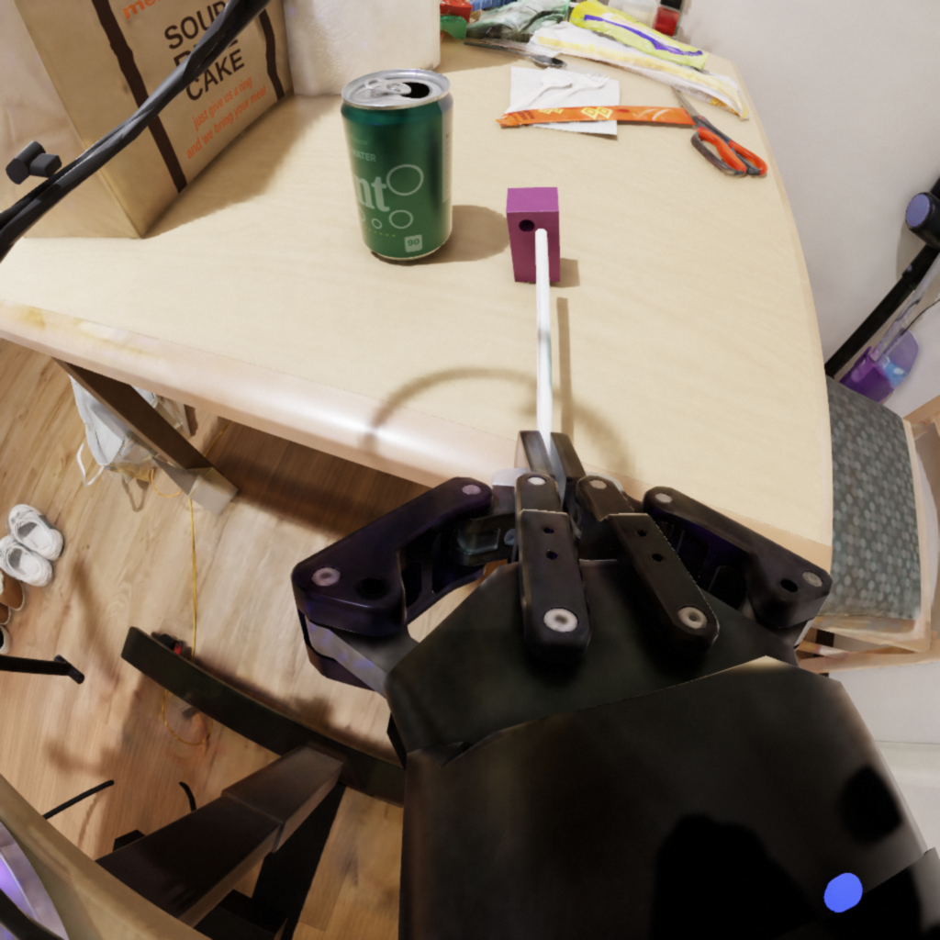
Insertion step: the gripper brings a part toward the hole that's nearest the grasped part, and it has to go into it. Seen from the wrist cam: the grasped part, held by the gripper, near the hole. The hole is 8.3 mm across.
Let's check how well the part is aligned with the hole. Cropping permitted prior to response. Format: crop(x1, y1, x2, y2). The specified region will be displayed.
crop(490, 180, 590, 280)
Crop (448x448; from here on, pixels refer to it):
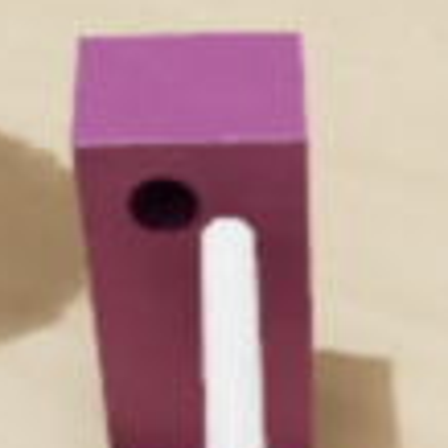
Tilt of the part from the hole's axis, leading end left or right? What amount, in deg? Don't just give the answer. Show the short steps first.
Leading end at (227,238)
30 mm back along its center line: (235,418)
If it were straight, that would be at (228,419)
The difference has a component of 6.6 px right
At about 9.84 px/mm, that's 6.6 / 9.84 = 0.7 mm
Its rear end leans asin(0.7 / 30) = 1° that way, so its leading end points left
=> left, 1°
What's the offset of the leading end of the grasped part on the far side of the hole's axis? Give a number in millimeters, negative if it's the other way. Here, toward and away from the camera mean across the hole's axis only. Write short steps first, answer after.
Leading end at (227,238), hole at (163,205)
Gap along the axis ≈ 10.8 mm
Pushed straight in, it lands at (227,181)
Its miss has a component of 26.2 px to the near side
Scale that way ≈ 6.62 px/mm
Offset = 26.2 / 6.62 = 4.0 mm
=> -4.0
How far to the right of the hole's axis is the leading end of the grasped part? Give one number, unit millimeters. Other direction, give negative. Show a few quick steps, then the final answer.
Leading end at (227,238), hole at (163,205)
Gap along the axis ≈ 10.8 mm
Pushed straight in, it lands at (227,181)
Its miss has a component of 63.6 px right
Scale that way ≈ 8.74 px/mm
Offset = 63.6 / 8.74 = 7.3 mm
=> 7.3
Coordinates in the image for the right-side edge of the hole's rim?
(199,206)
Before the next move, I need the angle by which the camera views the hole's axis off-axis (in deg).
38°
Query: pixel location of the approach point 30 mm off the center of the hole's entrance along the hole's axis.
(159,374)
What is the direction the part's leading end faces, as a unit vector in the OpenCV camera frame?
[0.07, -0.92, 0.38]
